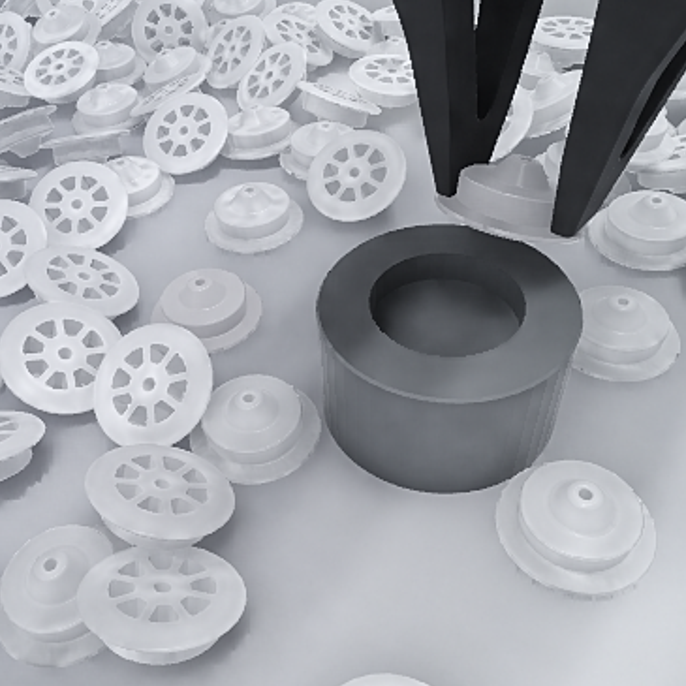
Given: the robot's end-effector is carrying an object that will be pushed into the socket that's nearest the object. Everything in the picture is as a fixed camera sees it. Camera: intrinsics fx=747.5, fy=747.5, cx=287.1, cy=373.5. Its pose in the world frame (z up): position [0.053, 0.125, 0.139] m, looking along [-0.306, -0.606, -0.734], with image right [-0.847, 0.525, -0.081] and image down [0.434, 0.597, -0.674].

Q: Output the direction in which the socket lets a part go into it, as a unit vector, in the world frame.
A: [0.00, 0.00, -1.00]
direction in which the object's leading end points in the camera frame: [-0.16, 0.85, 0.50]
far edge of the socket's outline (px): (454, 253)
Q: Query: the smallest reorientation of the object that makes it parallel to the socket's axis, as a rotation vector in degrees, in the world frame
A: [-7, 21, 0]
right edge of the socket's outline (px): (526, 309)
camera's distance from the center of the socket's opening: 14.7 cm
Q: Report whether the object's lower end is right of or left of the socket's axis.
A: right
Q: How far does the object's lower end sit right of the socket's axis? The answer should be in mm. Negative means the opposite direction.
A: 9.1
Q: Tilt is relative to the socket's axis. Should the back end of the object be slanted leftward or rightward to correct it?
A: It should be slanted leftward.
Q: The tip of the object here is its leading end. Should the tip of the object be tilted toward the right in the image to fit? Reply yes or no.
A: yes
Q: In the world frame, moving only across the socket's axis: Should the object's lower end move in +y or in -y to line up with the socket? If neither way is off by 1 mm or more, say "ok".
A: +y
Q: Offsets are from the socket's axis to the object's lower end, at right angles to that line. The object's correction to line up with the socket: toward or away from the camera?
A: Toward
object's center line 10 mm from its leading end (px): (523, 167)
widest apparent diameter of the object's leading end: 154 px
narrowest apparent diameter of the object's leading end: 41 px
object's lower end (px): (506, 219)
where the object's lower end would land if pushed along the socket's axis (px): (499, 264)
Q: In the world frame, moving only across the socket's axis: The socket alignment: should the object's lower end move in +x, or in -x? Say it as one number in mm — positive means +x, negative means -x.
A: 15.3
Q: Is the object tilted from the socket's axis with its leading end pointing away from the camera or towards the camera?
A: towards
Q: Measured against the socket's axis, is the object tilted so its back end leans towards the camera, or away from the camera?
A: away
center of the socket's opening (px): (446, 301)
